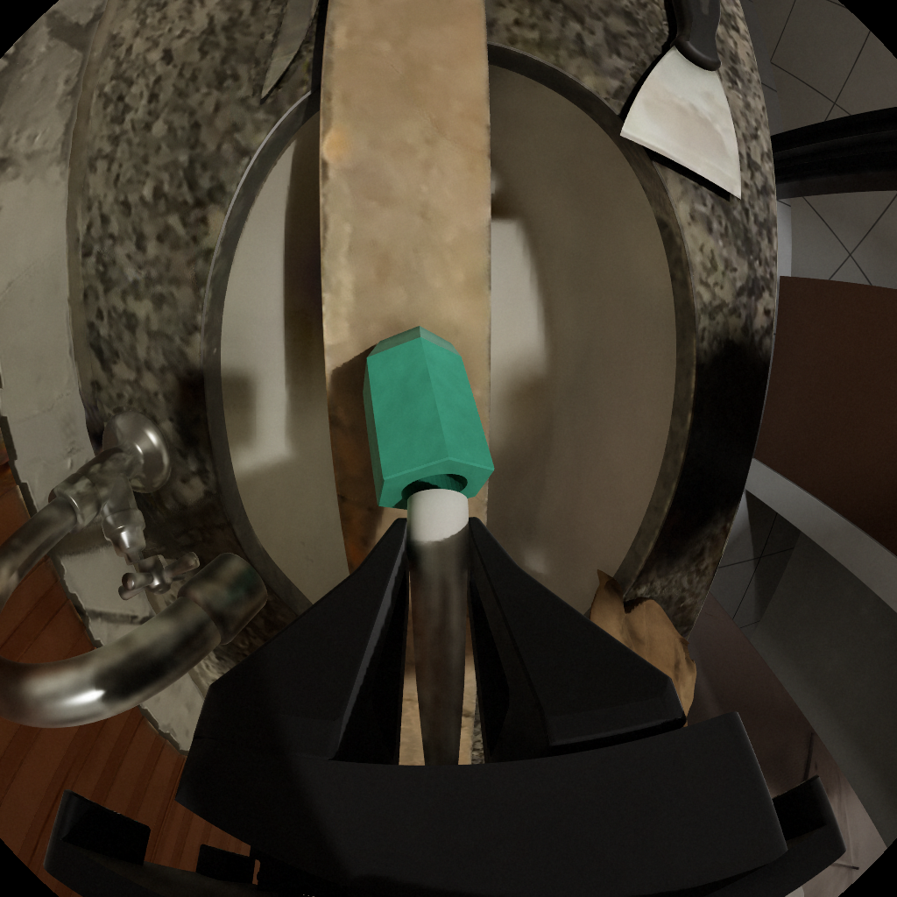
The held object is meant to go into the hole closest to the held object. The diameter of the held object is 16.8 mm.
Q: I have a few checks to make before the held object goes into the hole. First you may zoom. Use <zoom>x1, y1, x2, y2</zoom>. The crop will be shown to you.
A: <zoom>310, 380, 630, 700</zoom>
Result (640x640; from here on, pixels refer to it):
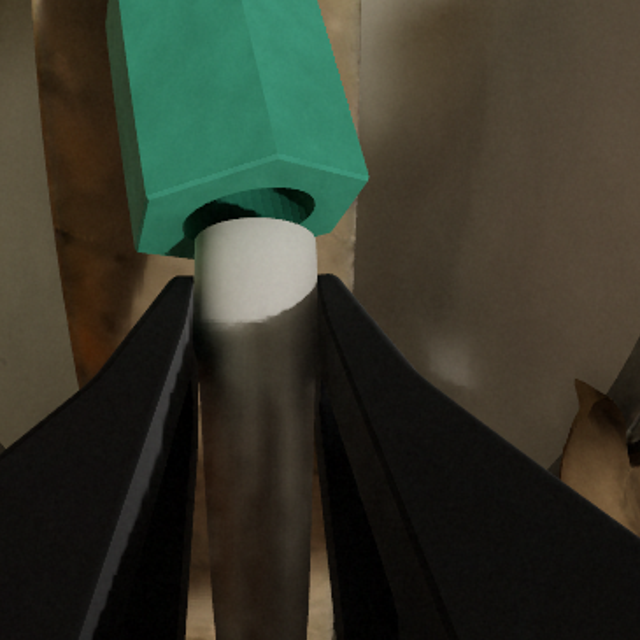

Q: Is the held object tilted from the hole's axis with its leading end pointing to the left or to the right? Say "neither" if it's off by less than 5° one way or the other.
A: right

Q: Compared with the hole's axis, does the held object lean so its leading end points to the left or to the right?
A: right

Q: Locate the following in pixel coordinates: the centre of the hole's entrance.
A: (249, 218)

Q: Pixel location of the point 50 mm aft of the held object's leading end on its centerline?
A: (260, 615)

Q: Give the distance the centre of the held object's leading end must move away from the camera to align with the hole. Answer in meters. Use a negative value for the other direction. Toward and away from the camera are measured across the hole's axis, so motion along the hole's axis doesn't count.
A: -0.002

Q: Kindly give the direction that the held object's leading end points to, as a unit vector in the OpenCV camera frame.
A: [-0.02, -0.85, 0.53]

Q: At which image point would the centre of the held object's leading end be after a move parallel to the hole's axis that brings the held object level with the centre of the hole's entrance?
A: (250, 224)

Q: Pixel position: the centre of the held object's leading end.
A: (255, 244)

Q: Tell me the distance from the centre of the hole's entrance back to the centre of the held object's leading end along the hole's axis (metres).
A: 0.003 m

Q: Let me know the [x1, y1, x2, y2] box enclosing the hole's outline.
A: [182, 187, 314, 245]

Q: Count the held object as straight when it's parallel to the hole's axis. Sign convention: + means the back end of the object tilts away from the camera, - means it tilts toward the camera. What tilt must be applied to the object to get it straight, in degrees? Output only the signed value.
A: +4

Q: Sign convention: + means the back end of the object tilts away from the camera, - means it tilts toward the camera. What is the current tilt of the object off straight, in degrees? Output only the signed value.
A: -4
